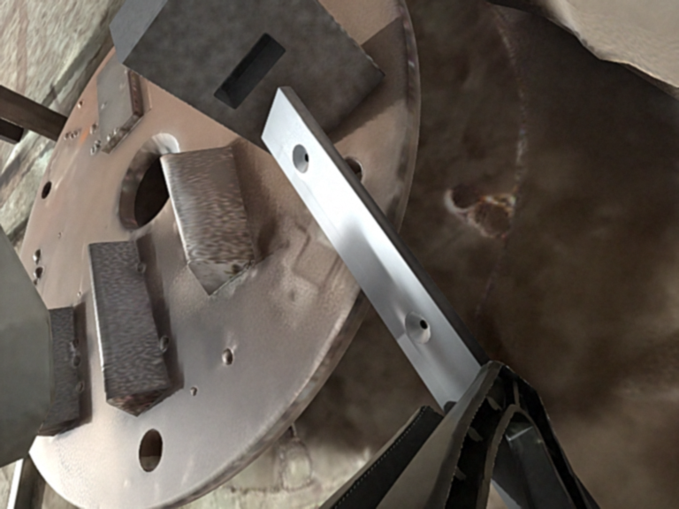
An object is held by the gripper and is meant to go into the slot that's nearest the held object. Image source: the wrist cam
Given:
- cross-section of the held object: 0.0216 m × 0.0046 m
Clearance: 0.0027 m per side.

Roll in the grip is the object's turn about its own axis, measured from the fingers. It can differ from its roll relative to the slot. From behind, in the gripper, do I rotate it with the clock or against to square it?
with
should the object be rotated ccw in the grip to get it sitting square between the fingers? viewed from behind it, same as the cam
no
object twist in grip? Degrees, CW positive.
-15°
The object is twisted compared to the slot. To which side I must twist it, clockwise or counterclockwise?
Clockwise
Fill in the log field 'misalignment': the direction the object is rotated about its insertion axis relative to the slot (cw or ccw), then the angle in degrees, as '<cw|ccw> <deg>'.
ccw 30
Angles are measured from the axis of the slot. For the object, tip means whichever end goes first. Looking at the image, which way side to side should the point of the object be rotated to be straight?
Right
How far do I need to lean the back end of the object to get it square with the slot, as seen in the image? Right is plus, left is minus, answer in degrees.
-4°
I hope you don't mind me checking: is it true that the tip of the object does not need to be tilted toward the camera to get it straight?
Yes
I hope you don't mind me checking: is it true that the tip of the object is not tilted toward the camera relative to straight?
No
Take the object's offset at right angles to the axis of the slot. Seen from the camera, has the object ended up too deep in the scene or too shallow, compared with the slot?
Too deep
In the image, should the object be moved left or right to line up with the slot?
Left
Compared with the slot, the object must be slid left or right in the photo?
Left
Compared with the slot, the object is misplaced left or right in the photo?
Right
